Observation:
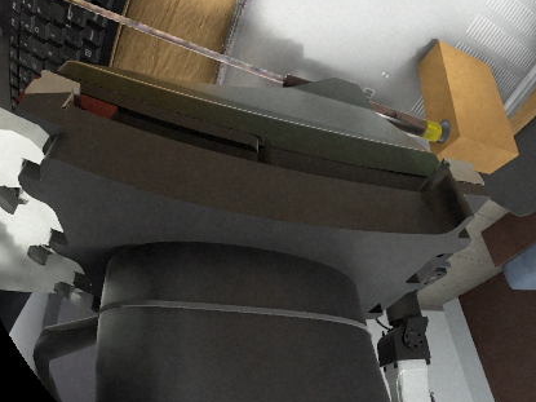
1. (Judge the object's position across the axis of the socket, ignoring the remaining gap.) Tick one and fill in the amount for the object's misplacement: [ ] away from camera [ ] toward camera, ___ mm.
Toward camera, 3 mm
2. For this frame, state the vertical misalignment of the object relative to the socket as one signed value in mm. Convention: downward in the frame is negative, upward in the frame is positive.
-2 mm
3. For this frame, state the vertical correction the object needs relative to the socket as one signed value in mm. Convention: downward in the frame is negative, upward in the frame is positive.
+2 mm
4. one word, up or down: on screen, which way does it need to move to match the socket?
up
